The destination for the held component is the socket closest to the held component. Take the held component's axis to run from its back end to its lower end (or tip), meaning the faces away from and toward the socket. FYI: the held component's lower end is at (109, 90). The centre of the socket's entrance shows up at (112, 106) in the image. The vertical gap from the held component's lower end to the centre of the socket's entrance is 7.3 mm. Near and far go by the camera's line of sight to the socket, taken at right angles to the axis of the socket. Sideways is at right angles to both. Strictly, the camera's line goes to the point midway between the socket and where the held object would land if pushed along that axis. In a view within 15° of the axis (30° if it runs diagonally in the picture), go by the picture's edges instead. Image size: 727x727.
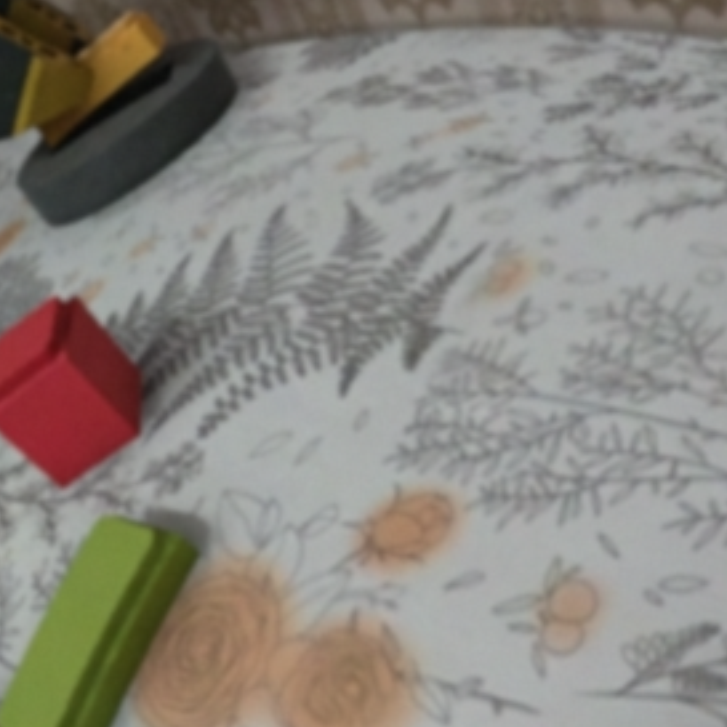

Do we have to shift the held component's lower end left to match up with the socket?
Yes

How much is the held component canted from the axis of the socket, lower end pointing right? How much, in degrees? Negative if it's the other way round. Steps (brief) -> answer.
Lower end at (109, 90)
10 mm back along its center line: (96, 76)
If it were straight, that would be at (99, 74)
The difference has a component of 3.5 px left
At about 2.28 px/mm, that's 3.5 / 2.28 = 1.5 mm
Its back end leans asin(1.5 / 10) = 9° that way, so its lower end points right
Final answer: 9

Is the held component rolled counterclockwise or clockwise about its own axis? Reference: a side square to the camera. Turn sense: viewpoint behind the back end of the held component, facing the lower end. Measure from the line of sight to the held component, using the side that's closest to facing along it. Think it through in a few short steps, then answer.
Across its lower end, its midline runs from (58, 136) to (163, 45)
Square to the camera, that would run from (57, 140) to (163, 42)
So it's rolled about 16° clockwise
Final answer: Clockwise
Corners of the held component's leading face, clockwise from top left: (64, 125), (166, 37), (159, 52), (52, 147)
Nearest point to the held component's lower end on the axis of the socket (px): (105, 95)
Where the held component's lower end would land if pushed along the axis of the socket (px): (115, 101)
